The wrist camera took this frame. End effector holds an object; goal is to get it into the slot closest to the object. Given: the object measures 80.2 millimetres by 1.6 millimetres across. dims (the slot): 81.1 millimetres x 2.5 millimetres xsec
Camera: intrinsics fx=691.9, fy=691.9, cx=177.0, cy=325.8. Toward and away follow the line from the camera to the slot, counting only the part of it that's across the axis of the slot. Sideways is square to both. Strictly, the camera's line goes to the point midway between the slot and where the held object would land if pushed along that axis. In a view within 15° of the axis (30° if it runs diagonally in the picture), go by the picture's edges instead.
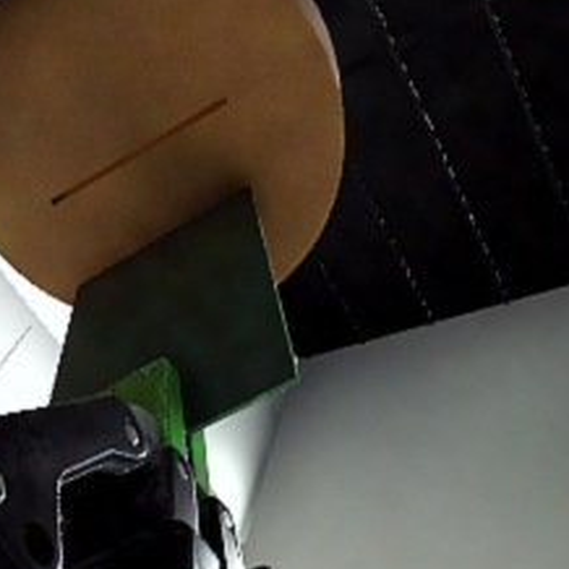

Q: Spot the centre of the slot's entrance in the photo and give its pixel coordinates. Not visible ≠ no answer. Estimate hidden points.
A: (133, 154)

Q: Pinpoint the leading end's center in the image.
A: (161, 238)

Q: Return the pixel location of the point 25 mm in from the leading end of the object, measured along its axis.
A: (159, 268)

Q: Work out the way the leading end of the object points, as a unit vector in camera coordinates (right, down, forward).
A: [0.00, -0.54, 0.84]

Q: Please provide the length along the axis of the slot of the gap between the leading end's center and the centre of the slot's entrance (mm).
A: 6

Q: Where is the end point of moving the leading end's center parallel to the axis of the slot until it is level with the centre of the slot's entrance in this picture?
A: (163, 231)

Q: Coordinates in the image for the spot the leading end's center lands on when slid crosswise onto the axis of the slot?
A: (130, 160)

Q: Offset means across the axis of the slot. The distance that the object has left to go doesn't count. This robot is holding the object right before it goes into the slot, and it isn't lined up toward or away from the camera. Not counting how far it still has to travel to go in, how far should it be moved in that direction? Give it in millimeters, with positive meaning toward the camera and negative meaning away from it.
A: +22 mm

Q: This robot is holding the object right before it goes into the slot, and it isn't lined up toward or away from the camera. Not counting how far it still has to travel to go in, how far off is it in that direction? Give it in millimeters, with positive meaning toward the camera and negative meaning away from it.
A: -22 mm

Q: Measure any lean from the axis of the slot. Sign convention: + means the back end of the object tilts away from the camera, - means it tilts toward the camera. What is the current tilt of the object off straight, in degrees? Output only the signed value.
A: -5

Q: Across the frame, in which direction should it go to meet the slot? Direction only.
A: left

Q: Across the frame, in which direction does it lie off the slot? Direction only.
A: right

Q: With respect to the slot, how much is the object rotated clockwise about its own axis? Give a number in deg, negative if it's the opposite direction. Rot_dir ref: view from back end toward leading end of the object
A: 0

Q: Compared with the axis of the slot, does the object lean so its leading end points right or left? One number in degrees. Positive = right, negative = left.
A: -8

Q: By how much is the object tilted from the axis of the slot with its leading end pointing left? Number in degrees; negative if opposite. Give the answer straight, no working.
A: 8

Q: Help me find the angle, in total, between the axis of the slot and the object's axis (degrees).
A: 10
